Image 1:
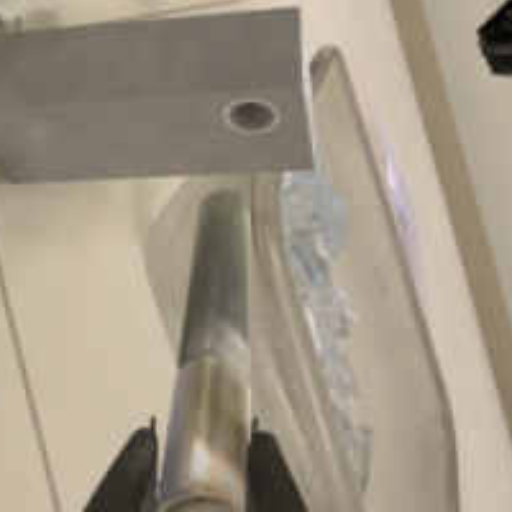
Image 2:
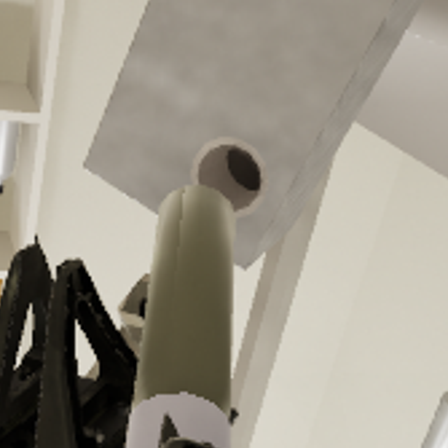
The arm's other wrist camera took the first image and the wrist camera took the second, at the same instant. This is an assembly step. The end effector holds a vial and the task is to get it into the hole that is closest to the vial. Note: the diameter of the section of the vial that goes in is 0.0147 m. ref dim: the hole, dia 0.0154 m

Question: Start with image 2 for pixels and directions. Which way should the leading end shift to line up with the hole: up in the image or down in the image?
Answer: down
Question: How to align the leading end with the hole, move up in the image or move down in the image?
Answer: down
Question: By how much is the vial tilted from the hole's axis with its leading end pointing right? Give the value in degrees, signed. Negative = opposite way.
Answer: -21
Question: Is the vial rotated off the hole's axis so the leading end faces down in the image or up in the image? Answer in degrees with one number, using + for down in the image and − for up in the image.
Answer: -15
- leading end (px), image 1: [224, 210]
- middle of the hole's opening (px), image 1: [251, 116]
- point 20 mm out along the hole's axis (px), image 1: [249, 171]
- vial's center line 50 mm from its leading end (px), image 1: [213, 360]
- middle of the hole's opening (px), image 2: [228, 178]
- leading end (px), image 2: [196, 215]
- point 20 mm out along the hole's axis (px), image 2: [192, 202]
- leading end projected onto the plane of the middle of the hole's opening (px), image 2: [261, 170]
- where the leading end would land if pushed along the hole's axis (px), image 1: [231, 107]
